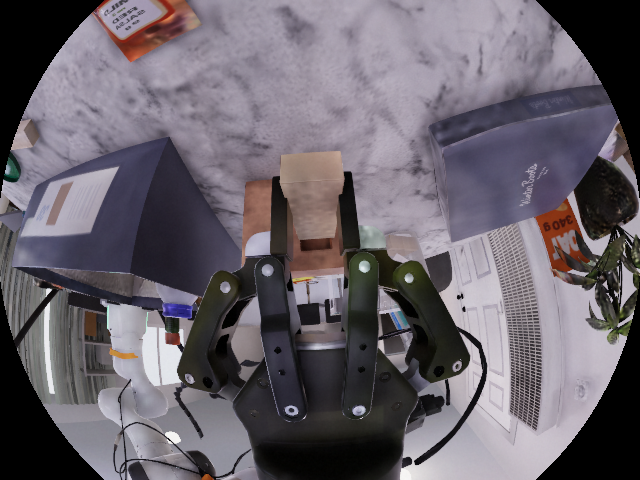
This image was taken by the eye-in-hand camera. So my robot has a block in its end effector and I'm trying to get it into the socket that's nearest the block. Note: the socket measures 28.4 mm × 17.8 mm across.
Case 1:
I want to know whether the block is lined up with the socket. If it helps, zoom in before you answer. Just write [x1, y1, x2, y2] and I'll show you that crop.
[250, 140, 440, 330]
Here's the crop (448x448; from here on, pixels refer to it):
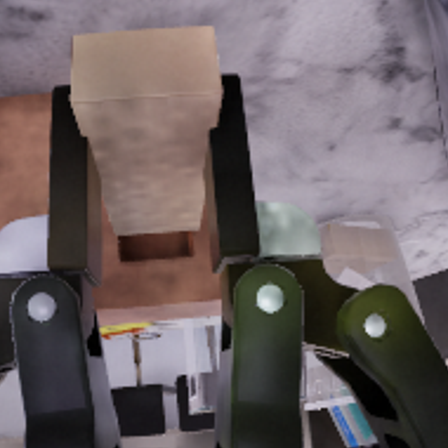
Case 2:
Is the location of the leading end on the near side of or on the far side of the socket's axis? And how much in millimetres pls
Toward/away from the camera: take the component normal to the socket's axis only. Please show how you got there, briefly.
Leading end at [156, 210], socket at [155, 237]
Gap along the axis ≈ 41.7 mm
Pushed straight in, it lands at [152, 256]
Its miss has a component of 18.7 px to the near side
Scale that way ≈ 2.49 px/mm
Offset = 18.7 / 2.49 = 7.5 mm
Answer: near side, 7.5 mm
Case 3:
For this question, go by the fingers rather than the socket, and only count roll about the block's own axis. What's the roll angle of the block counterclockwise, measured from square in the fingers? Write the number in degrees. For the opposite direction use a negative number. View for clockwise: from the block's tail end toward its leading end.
+1
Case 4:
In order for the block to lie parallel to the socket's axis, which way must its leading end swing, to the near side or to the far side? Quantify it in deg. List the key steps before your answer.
Leading end at [156, 210]
50 mm back along its center line: [149, 130]
If it were straight, that would be at [164, 114]
The difference has a component of 16.6 px to the near side
At about 3.86 px/mm, that's 16.6 / 3.86 = 4.3 mm
Its tail end leans asin(4.3 / 50) = 5° that way, so its leading end points to the far side
Answer: near side, 5 degrees
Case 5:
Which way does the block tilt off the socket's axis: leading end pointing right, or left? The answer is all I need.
right
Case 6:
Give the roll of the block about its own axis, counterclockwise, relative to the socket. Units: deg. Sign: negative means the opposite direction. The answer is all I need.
-2
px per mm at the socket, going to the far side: 2.5
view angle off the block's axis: 20 degrees
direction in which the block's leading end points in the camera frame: [0.01, 0.29, 0.96]
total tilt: 6 degrees
